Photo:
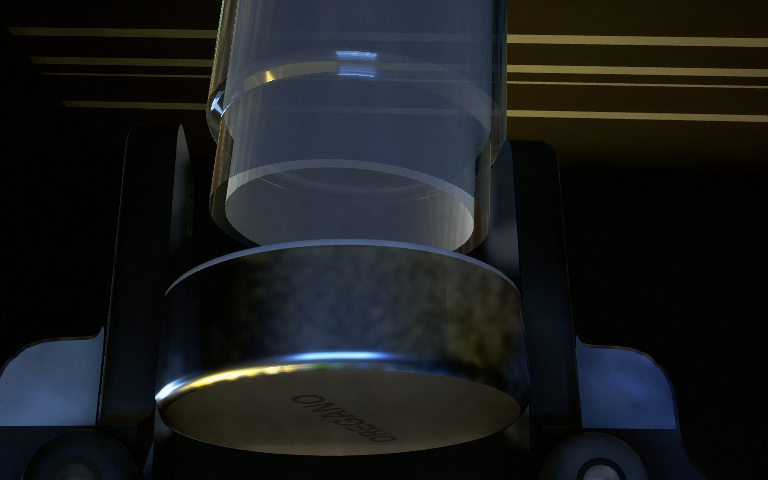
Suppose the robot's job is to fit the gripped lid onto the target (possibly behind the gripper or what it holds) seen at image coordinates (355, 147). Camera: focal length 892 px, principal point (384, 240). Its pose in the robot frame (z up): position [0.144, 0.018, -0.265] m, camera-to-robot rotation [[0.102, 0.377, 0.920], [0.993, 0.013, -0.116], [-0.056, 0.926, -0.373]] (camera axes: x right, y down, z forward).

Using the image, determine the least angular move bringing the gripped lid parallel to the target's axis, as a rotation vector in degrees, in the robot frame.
[5, 2, 0]
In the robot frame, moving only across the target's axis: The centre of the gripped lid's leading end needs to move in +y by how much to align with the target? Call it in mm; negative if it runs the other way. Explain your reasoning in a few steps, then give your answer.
Move right ≈ -0.1 mm, along [0.17, 0.99, 0.00]
Move away from the camera ≈ 8.2 mm, along [0.99, -0.17, 0.00]
y: -0.1 × 0.99 + 8.2 × -0.17 = -1.5 mm
=> -1.5
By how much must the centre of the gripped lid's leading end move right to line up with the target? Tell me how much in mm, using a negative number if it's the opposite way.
-0.1
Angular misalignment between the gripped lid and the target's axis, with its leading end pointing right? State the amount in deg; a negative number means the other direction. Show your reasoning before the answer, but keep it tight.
Leading end at (343, 311)
10 mm back along its center line: (344, 390)
If it were straight, that would be at (337, 390)
The difference has a component of 6.5 px right
At about 8.28 px/mm, that's 6.5 / 8.28 = 0.8 mm
Its rear end leans asin(0.8 / 10) = 5° that way, so its leading end points left
=> -5
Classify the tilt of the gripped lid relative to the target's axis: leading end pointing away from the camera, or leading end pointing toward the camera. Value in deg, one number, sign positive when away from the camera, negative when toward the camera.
3
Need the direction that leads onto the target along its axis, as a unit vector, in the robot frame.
[0.00, 0.00, -1.00]
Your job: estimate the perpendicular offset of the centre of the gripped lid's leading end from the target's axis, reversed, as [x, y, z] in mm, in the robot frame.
[8.0, -1.5, 0.0]
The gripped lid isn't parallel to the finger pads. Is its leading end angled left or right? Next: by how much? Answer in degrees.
Left, 1°
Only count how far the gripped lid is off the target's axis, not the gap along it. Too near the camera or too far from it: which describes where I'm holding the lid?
Too near the camera.
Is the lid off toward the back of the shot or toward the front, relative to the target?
Toward the front
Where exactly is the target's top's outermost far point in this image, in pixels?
(350, 206)
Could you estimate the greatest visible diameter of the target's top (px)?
292 px
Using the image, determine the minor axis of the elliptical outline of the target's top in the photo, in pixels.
136 px
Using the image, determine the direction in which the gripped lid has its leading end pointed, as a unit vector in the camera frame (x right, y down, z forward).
[-0.03, -0.91, 0.42]
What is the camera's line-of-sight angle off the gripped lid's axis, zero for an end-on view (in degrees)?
70°
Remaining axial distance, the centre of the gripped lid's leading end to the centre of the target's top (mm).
27.4 mm
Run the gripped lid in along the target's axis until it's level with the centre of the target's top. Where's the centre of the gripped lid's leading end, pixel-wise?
(358, 120)
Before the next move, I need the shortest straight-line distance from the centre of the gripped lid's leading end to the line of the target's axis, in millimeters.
8.2 mm
